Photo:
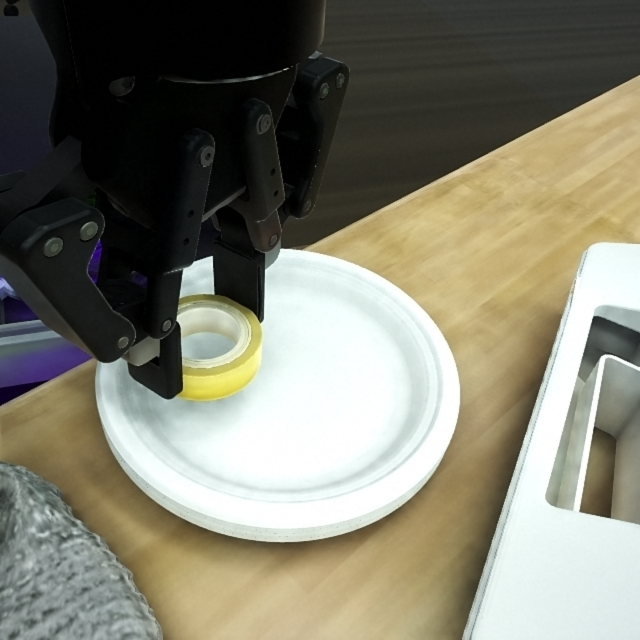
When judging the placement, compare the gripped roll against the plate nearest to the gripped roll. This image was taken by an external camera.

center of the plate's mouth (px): (283, 357)
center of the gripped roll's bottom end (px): (204, 357)
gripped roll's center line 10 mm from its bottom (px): (204, 340)
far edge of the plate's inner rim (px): (280, 254)
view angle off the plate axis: 42°
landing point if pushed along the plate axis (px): (205, 372)
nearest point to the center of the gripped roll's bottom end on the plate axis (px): (284, 342)

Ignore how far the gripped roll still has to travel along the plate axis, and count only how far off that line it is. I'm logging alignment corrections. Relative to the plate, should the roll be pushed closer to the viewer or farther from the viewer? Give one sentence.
It should be pushed farther from the viewer.

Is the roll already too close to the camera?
Yes
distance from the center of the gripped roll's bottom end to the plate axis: 34 mm
